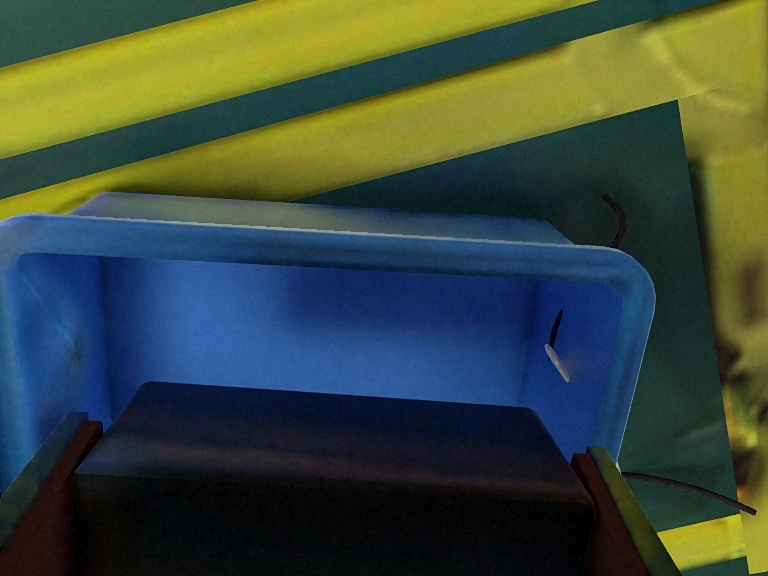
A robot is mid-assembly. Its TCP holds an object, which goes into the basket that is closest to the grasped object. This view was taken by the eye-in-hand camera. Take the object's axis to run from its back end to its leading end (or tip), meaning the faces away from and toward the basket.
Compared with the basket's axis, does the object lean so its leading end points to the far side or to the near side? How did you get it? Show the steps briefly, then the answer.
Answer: If it were straight, the object would be seen about 35° from end-on
It's seen about 26° from end-on
Its back end leans 35 - 26 = 9° to the near side, so its leading end points to the far side
Answer: Far side
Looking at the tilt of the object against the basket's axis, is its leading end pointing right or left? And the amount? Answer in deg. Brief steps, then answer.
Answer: Leading end at (338, 439)
30 mm back along its center line: (337, 510)
If it were straight, that would be at (339, 531)
The difference has a component of 3.1 px left
At about 5.35 px/mm, that's 3.1 / 5.35 = 0.6 mm
Its back end leans asin(0.6 / 30) = 1° that way, so its leading end points right
Answer: Right, 1°
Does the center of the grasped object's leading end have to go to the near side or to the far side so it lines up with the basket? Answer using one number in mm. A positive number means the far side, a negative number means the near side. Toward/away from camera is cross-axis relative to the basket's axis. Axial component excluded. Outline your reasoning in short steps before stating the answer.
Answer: Leading end at (338, 439), basket at (318, 437)
Gap along the axis ≈ 6.0 mm
Pushed straight in, it lands at (338, 424)
Its miss has a component of 12.5 px to the near side
Scale that way ≈ 3.59 px/mm
Offset = 12.5 / 3.59 = 3.5 mm
Answer: +3.5
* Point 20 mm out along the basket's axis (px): (316, 491)
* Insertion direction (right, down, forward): [-0.07, -0.38, 0.92]
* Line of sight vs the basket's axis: 34°
